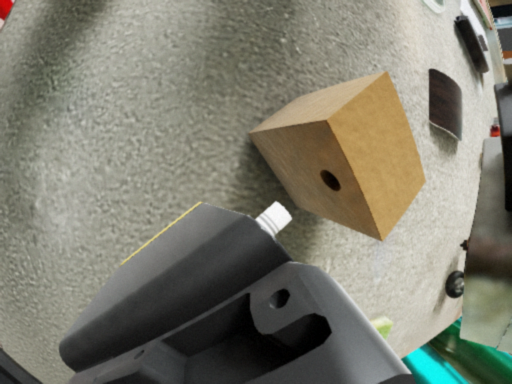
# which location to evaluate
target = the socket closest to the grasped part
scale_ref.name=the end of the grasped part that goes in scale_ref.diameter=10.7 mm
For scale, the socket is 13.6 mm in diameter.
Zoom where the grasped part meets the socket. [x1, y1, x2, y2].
[260, 140, 370, 250]
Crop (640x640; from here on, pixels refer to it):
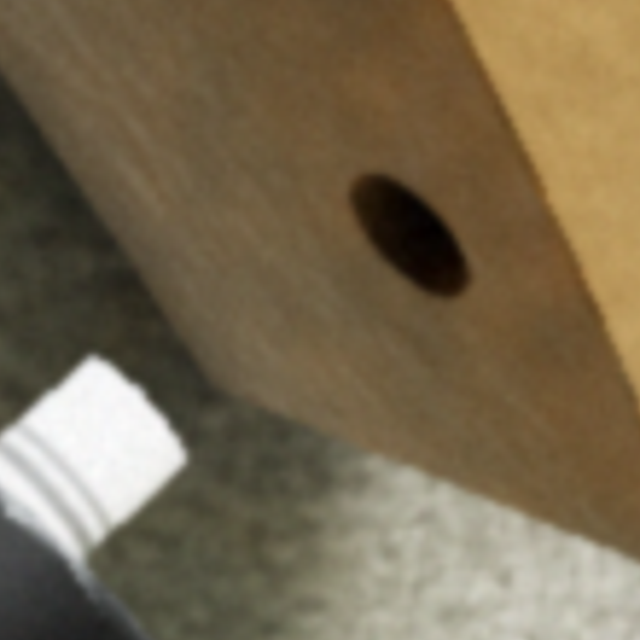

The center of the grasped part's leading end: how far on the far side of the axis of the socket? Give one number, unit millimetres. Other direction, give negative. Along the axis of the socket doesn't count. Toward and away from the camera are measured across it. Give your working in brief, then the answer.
Leading end at [135, 413], socket at [408, 236]
Gap along the axis ≈ 29.5 mm
Pushed straight in, it lands at [391, 175]
Its miss has a component of 29.2 px nearer to the camera
Scale that way ≈ 5.28 px/mm
Offset = 29.2 / 5.28 = 5.5 mm
So: -5.5

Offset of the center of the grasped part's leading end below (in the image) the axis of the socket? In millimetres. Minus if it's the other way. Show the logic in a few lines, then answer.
Leading end at [135, 413], socket at [408, 236]
Gap along the axis ≈ 29.5 mm
Pushed straight in, it lands at [391, 175]
Its miss has a component of 55.3 px toward the top of the picture
Scale that way ≈ 11.86 px/mm
Offset = 55.3 / 11.86 = 4.7 mm
So: -4.7

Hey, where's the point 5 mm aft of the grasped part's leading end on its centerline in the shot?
[87, 456]

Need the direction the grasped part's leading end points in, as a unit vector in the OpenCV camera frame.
[0.75, -0.63, 0.19]

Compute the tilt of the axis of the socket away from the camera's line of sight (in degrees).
64°

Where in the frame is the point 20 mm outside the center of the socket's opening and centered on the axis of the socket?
[248, 389]

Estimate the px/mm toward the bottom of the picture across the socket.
11.6

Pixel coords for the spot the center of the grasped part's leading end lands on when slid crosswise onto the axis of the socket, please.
[164, 467]
